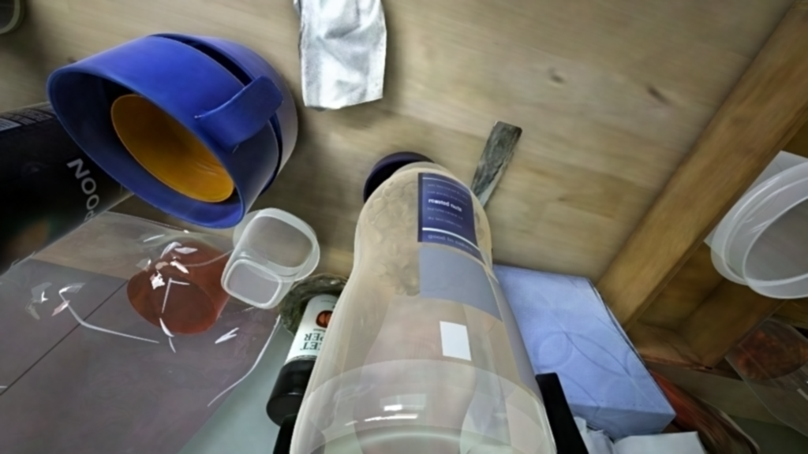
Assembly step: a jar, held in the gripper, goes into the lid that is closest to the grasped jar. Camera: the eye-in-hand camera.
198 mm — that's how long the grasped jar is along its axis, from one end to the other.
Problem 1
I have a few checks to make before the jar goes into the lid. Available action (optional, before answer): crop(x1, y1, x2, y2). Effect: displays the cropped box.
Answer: crop(270, 54, 670, 454)
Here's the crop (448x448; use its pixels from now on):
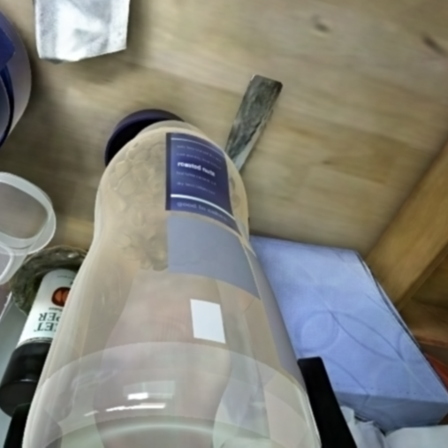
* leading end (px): (170, 162)

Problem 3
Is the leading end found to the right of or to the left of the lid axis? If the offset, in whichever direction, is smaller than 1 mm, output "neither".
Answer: right
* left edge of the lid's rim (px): (107, 160)
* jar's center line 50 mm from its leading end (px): (171, 201)
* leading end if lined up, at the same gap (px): (151, 163)
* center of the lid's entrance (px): (151, 162)

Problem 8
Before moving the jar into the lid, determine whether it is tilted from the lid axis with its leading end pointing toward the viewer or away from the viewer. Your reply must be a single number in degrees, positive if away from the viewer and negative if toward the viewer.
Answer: 0.1
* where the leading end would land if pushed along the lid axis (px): (170, 161)
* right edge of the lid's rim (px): (196, 163)
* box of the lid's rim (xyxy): [107, 119, 196, 200]

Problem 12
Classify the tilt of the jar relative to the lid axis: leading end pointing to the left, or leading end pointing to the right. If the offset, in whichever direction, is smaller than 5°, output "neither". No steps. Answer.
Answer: neither
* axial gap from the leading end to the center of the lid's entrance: 2.3 mm

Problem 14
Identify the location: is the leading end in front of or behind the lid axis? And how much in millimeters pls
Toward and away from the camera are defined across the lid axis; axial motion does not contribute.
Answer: in front, 1.3 mm
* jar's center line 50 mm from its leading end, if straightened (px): (171, 201)
